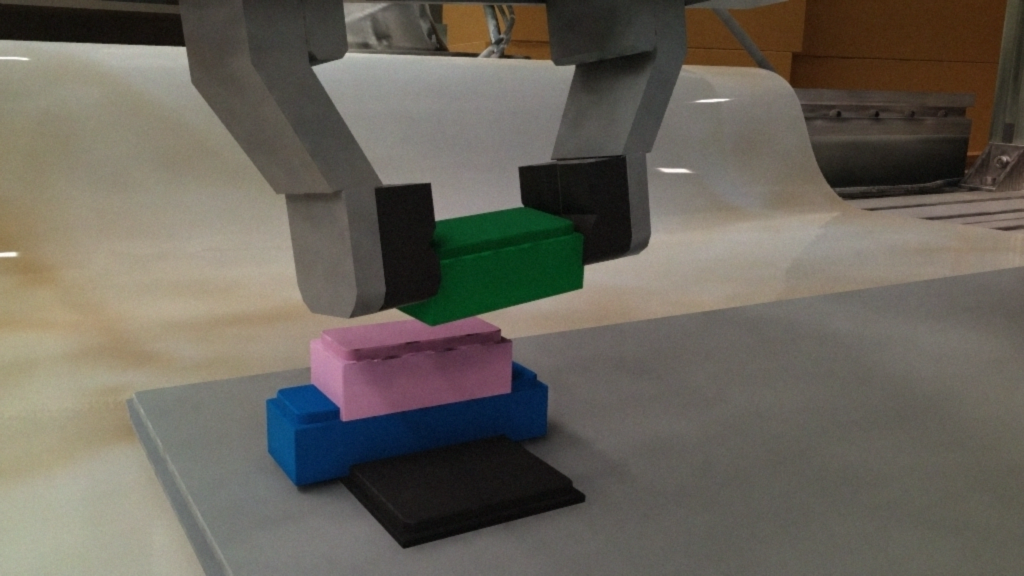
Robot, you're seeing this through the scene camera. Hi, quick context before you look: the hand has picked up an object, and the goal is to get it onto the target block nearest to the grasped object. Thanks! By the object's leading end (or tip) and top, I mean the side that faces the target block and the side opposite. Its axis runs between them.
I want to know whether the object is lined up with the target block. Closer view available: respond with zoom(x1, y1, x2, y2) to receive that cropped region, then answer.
zoom(260, 6, 830, 576)
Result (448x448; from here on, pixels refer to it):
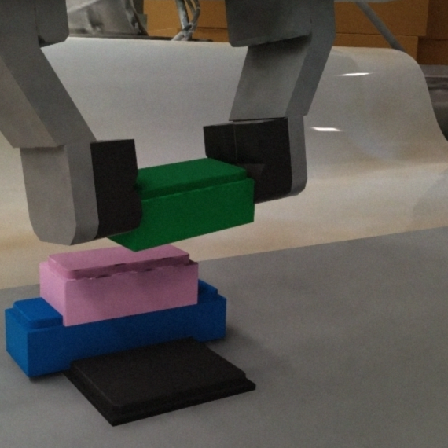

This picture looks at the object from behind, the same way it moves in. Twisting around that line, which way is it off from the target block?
Counterclockwise.

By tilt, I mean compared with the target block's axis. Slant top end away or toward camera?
away

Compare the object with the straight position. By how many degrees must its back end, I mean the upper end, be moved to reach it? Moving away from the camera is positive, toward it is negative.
+6°

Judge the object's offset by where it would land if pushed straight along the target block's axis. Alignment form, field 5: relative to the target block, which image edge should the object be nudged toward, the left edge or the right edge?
Left edge

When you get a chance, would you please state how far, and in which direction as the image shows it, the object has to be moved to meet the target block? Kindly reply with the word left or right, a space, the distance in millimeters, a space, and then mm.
left 11.8 mm

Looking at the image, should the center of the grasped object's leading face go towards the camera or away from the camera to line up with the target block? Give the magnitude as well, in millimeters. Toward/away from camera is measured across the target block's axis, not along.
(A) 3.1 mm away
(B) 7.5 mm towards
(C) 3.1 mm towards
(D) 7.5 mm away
D

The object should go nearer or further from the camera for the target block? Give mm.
Further, 7.5 mm.

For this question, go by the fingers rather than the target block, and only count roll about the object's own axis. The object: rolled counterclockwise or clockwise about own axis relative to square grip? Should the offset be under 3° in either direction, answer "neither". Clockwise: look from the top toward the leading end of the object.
neither

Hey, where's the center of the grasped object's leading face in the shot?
(174, 225)

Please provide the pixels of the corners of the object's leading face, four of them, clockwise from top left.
(89, 229), (206, 203), (254, 221), (134, 252)

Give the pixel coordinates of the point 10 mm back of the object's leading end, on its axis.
(175, 179)

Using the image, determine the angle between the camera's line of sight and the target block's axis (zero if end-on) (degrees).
74°

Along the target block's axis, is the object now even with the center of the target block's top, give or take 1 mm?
no

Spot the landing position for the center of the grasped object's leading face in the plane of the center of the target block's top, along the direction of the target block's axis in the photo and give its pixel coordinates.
(173, 264)
